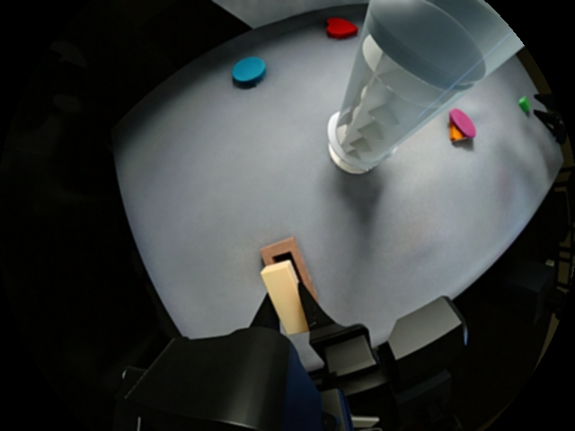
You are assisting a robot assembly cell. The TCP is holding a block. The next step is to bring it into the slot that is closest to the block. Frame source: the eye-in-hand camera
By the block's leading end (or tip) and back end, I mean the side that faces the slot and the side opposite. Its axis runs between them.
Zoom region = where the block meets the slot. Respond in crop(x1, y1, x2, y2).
crop(220, 200, 370, 350)
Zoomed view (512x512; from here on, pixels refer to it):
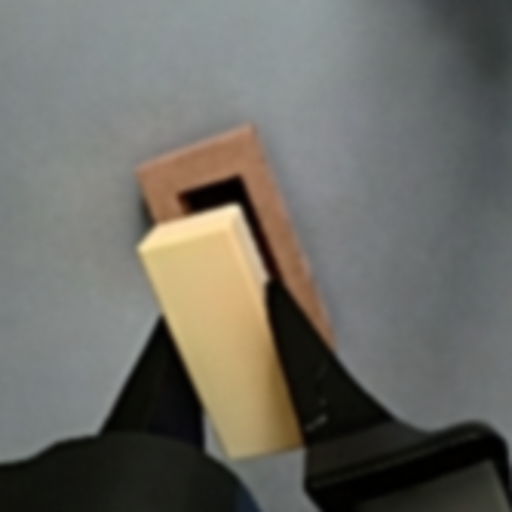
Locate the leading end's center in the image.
[239, 319]
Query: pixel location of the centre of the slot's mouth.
[239, 259]
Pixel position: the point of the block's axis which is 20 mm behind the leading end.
[231, 350]
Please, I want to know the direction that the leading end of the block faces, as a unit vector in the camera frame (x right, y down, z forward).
[0.10, 0.02, 0.99]
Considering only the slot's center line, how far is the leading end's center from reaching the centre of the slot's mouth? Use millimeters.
Can't tell exactly from this far: about 68 to 95 mm. A closer look would settle it.
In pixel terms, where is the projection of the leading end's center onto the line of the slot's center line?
[209, 356]
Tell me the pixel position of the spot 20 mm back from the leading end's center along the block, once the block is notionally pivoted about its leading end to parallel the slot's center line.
[231, 352]
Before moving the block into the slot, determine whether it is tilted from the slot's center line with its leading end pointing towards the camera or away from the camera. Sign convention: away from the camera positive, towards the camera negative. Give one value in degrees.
2
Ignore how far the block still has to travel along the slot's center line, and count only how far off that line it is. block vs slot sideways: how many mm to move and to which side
4.8 mm, left
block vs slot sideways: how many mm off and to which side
4.8 mm, right
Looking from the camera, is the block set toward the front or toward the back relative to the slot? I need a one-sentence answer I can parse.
It is set toward the front.
